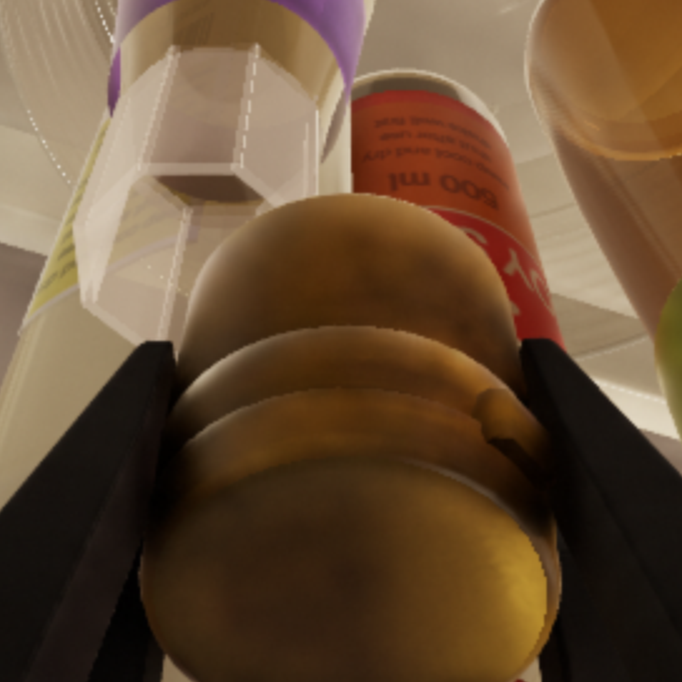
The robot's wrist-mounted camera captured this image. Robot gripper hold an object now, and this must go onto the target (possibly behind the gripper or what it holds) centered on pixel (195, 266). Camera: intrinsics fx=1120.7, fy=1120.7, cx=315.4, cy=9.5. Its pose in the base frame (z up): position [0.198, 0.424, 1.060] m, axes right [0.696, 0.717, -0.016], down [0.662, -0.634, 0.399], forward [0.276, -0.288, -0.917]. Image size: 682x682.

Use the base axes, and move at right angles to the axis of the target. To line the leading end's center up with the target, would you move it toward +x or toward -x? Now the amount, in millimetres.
12.9 mm -x
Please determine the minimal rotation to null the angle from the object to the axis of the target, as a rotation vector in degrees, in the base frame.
[-1, 0, 0]
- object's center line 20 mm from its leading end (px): [349, 474]
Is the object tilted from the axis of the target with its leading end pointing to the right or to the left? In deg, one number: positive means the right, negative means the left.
1
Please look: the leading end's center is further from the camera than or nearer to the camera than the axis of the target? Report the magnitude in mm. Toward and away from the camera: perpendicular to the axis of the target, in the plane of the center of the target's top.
0.1 mm further
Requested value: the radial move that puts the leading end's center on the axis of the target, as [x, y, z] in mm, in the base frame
[-12.9, -11.1, 0.0]
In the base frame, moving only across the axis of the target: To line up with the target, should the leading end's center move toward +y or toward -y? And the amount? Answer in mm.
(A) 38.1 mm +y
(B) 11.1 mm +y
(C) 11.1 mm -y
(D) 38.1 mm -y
C
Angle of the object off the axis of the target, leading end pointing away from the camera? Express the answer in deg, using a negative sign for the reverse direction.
0
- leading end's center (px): [348, 325]
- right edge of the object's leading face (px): [509, 339]
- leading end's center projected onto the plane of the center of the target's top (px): [348, 279]
